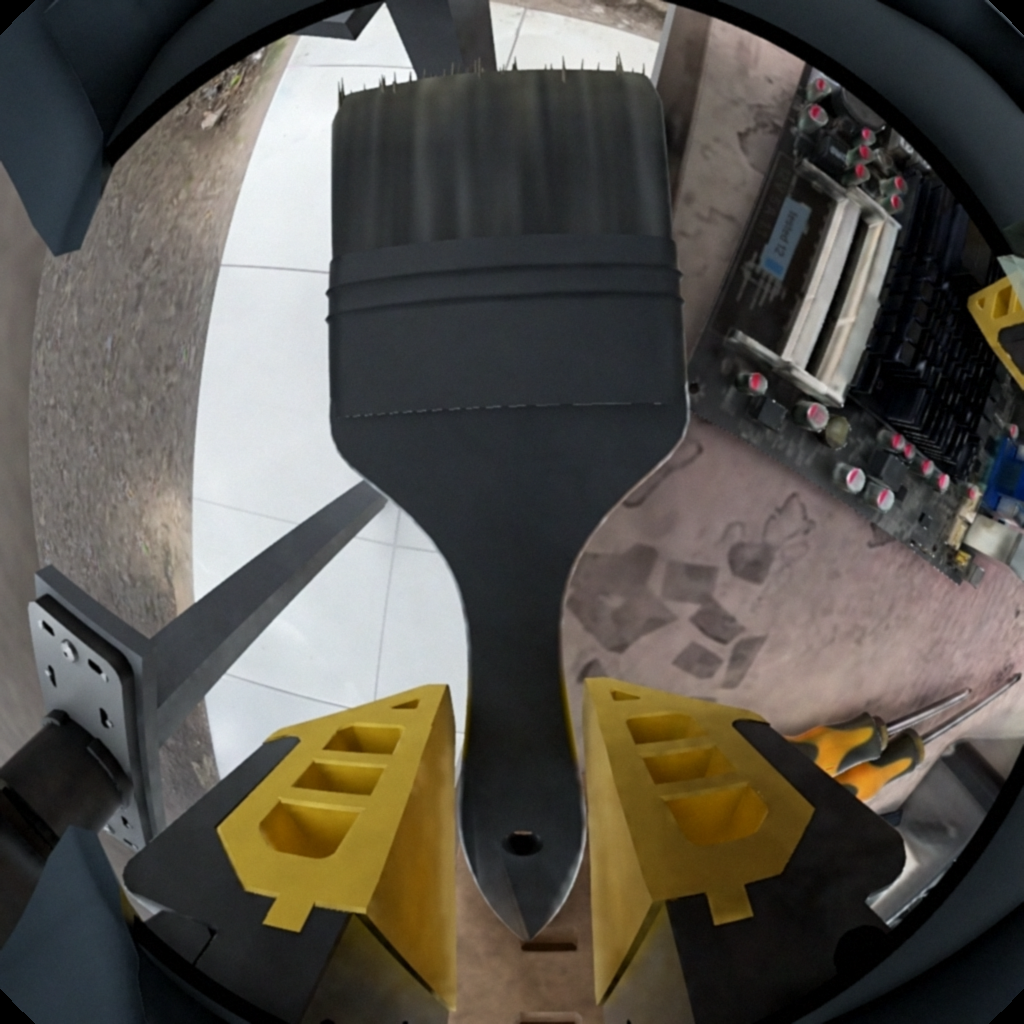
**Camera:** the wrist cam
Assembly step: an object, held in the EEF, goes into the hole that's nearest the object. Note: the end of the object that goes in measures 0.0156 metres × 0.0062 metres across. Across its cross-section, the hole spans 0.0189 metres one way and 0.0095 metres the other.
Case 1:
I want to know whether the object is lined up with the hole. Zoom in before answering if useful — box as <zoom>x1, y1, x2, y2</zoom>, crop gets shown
<zoom>430, 810, 600, 980</zoom>
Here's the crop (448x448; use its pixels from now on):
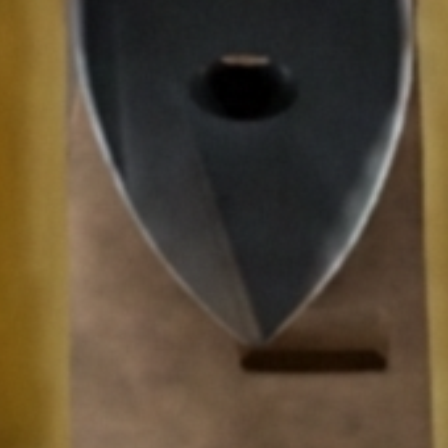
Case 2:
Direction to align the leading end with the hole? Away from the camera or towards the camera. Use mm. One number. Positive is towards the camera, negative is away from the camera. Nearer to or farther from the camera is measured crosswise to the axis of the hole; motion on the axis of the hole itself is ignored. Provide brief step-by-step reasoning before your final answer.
Leading end at (255, 331), hole at (314, 340)
Gap along the axis ≈ 5.1 mm
Pushed straight in, it lands at (256, 346)
Its miss has a component of 5.5 px towards the camera
Scale that way ≈ 6.88 px/mm
Offset = 5.5 / 6.88 = 0.8 mm
Final answer: -0.8
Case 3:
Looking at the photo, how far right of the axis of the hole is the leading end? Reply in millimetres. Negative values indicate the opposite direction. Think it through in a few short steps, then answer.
Leading end at (255, 331), hole at (314, 340)
Gap along the axis ≈ 5.1 mm
Pushed straight in, it lands at (256, 346)
Its miss has a component of 58.3 px left
Scale that way ≈ 8.53 px/mm
Offset = 58.3 / 8.53 = 6.8 mm
Final answer: -6.8
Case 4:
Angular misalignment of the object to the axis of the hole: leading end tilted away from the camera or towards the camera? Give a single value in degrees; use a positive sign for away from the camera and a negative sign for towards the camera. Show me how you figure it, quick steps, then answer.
If it were straight, the object would be seen about 23° from end-on
It's seen about 30° from end-on
Its rear end leans 30 - 23 = 7° away from the camera, so its leading end points towards the camera
Final answer: -7
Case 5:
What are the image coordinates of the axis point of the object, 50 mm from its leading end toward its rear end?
(245, 75)
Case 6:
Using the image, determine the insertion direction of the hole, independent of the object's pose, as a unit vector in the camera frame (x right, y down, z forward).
[0.04, 0.96, 0.28]
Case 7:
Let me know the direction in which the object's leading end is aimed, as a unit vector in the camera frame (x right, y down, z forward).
[0.04, 0.99, 0.17]
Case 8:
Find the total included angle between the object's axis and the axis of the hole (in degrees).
7°
